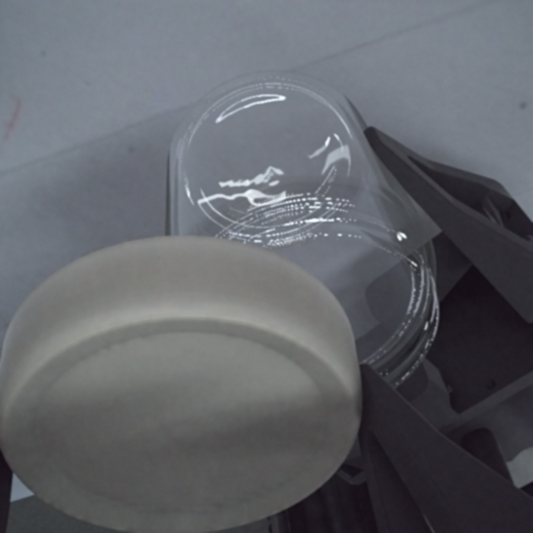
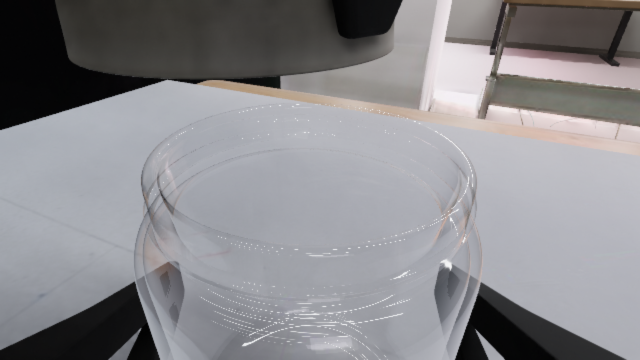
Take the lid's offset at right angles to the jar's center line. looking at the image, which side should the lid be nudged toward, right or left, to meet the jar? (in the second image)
right
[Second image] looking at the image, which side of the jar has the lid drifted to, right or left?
left
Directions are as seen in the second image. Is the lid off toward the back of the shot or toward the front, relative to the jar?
Toward the back
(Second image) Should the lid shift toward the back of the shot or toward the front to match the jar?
Toward the front
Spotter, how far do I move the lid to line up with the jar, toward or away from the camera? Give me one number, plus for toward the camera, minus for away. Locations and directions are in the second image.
+33 mm
